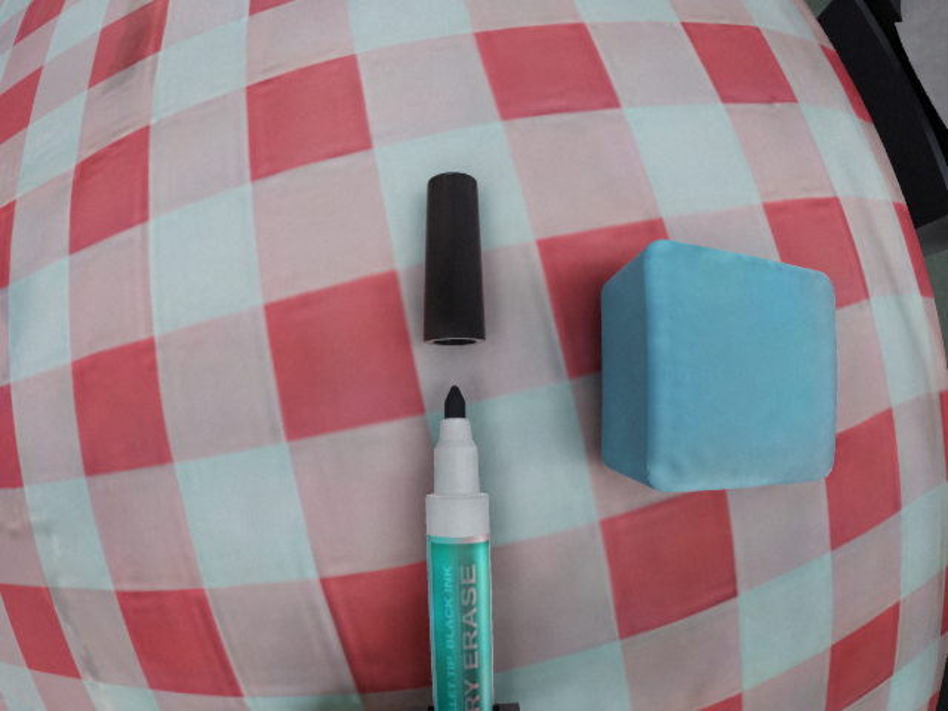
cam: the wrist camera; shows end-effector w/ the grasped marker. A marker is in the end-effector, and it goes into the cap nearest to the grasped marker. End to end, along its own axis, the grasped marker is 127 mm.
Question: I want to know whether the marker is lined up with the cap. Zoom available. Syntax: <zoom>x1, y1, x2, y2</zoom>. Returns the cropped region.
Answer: <zoom>360, 290, 550, 480</zoom>
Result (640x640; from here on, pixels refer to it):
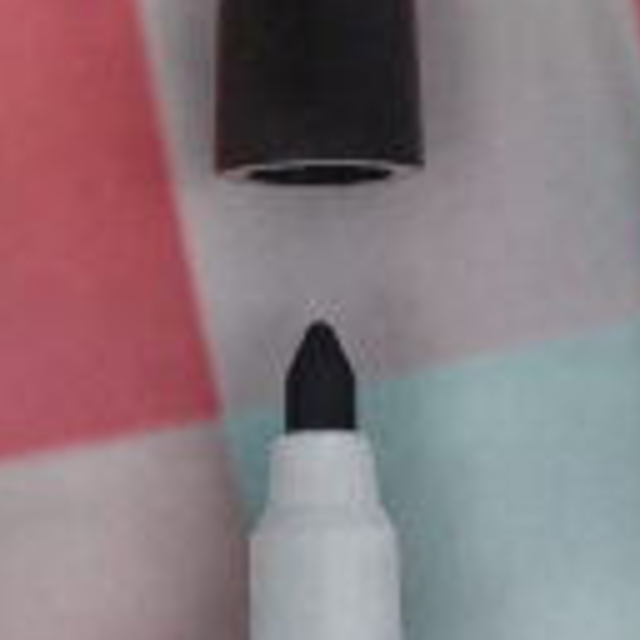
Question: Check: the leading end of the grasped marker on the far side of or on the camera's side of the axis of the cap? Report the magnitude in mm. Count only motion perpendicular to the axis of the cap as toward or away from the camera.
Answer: Can't tell exactly from this view: probably between 6 mm to the camera's side and 7 mm to the far side. A closer look or another angle would help.
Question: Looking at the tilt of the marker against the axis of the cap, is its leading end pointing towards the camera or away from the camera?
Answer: away
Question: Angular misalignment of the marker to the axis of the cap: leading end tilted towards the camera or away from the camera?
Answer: away
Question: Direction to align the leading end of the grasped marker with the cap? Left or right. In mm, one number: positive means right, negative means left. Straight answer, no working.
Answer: 0
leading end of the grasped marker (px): (319, 322)
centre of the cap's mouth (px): (320, 175)
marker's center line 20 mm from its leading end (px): (325, 601)
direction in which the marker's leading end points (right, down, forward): [-0.03, -0.98, 0.22]
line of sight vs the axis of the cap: 83°
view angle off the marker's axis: 81°
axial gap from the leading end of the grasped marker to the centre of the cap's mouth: 11 mm
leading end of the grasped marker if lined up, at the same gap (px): (323, 324)
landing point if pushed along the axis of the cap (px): (316, 167)
